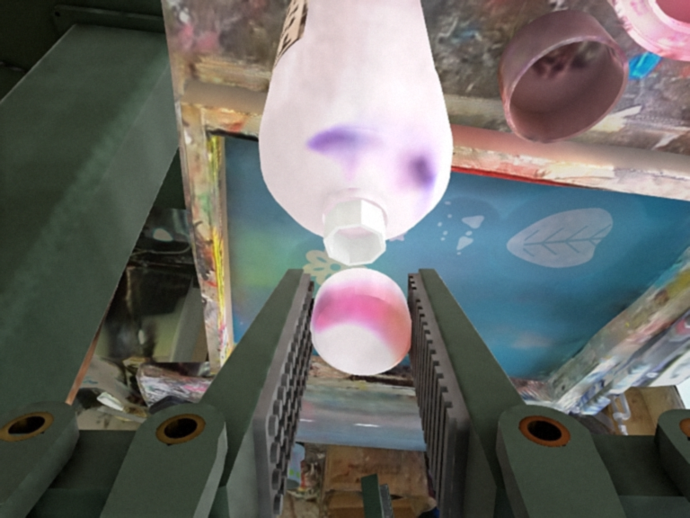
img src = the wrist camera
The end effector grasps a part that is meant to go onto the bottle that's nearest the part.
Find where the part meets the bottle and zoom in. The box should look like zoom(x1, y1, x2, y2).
zoom(220, 110, 540, 430)
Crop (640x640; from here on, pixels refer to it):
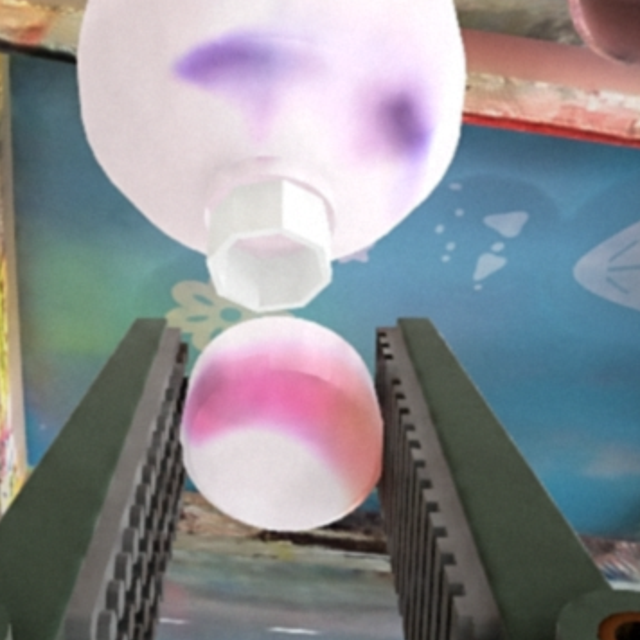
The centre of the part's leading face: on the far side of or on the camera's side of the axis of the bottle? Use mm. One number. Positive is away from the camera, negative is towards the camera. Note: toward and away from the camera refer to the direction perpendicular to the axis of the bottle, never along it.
-9.0
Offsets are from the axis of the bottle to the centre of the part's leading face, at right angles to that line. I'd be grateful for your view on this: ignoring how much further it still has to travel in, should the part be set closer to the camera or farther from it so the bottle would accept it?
farther
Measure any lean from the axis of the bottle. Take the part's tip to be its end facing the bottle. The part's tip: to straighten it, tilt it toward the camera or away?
Toward, by 30°.
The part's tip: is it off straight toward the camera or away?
Away, by 30°.
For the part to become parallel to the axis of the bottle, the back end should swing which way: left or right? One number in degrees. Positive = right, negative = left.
0
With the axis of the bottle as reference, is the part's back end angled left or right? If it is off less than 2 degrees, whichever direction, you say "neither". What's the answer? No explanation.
neither
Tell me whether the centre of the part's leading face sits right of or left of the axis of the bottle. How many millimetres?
right, 2.4 mm
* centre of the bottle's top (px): [269, 271]
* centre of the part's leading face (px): [281, 400]
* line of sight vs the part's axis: 25 degrees
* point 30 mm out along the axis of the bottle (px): [265, 412]
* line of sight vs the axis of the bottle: 47 degrees
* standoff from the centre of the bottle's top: 34.1 mm
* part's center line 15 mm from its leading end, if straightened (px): [280, 491]
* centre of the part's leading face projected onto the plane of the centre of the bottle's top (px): [283, 236]
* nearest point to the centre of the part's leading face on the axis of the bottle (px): [264, 434]
